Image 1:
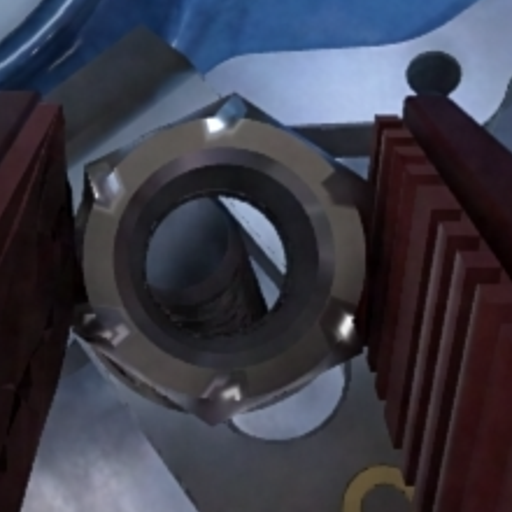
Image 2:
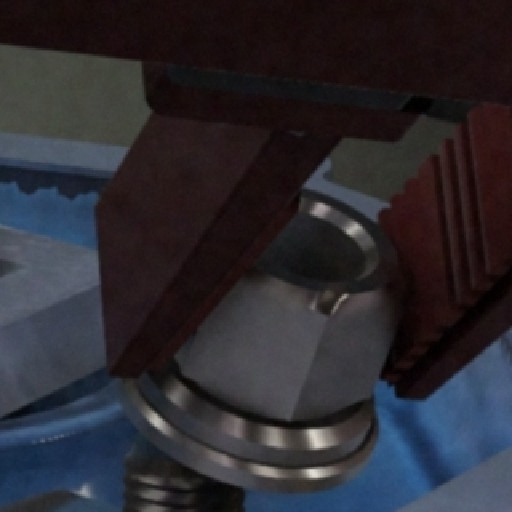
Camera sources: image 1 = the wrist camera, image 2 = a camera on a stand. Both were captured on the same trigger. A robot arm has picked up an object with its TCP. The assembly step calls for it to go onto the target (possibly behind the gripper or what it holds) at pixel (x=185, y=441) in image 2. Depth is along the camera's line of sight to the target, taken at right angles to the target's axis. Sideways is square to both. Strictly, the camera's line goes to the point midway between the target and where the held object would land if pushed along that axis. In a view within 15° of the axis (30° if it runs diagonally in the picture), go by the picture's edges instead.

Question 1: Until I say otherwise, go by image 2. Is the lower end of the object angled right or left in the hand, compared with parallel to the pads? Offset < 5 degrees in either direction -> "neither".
neither

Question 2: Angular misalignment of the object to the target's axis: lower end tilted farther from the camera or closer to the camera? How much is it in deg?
12 degrees farther

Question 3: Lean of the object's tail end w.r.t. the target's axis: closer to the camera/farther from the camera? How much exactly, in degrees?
12 degrees closer

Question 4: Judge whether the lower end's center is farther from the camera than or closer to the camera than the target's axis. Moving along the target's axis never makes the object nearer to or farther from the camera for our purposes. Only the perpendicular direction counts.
Closer

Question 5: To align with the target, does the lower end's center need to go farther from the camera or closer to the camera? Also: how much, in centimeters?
0.32 cm farther

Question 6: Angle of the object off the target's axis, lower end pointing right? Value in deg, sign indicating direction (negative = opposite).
-15

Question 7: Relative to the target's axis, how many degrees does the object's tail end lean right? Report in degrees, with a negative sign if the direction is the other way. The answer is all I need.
+15

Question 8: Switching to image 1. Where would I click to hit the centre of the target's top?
(176, 239)

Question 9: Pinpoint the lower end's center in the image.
(215, 266)

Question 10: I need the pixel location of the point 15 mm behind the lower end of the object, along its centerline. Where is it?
(220, 261)

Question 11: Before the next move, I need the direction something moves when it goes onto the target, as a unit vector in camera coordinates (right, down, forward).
[0.18, 0.30, 0.94]

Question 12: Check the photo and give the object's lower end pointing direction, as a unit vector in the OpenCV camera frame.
[0.00, 0.03, 1.00]

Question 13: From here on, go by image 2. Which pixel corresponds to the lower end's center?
(245, 409)

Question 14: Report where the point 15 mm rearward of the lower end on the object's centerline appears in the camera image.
(281, 307)

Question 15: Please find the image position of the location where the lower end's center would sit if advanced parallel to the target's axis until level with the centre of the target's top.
(244, 453)

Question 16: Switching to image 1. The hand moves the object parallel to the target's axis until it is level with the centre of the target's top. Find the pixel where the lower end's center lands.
(223, 280)

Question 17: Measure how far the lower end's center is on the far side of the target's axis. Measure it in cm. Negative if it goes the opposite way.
-0.74

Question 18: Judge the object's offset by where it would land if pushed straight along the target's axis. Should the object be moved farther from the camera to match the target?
Yes
